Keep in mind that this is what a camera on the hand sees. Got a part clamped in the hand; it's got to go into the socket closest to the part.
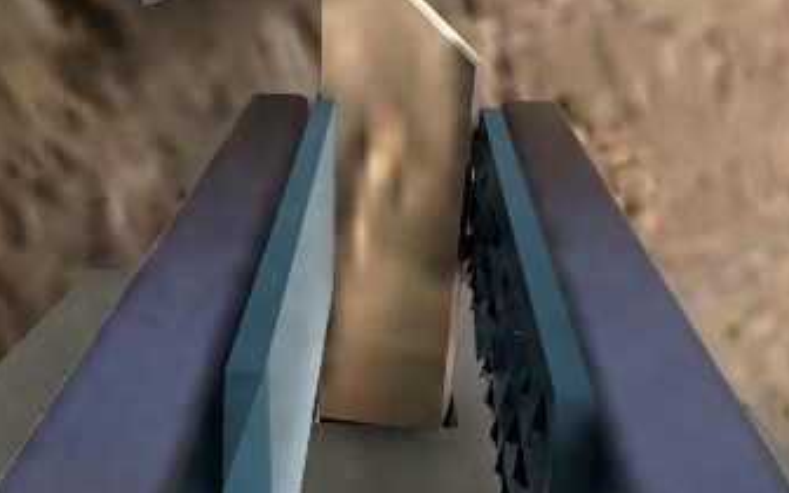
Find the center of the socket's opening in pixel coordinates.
x=386, y=407
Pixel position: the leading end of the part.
x=384, y=411
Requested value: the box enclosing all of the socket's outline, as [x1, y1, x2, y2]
[315, 388, 458, 428]
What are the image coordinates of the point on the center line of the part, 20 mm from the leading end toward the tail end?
x=392, y=241
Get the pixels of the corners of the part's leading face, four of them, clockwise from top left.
x=334, y=390, x=449, y=407, x=439, y=434, x=318, y=416
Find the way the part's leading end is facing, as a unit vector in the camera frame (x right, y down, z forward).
[-0.04, 0.97, 0.24]
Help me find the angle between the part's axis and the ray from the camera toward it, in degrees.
63
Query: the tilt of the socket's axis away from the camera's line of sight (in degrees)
63
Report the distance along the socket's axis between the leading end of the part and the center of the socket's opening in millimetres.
1.3 mm
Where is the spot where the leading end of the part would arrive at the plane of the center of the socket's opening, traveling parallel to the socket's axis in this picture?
x=384, y=421
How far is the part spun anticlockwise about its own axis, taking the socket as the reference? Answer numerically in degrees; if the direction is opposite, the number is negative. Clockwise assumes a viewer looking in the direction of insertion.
-13
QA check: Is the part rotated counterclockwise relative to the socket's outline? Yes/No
No
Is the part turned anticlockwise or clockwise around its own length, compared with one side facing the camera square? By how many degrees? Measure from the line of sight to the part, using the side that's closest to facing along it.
11 deg clockwise
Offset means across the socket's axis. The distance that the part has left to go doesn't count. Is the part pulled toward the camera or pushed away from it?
pulled
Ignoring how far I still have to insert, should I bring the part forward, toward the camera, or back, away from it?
I should bring it back.
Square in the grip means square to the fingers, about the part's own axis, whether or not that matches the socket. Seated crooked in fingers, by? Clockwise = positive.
+11°
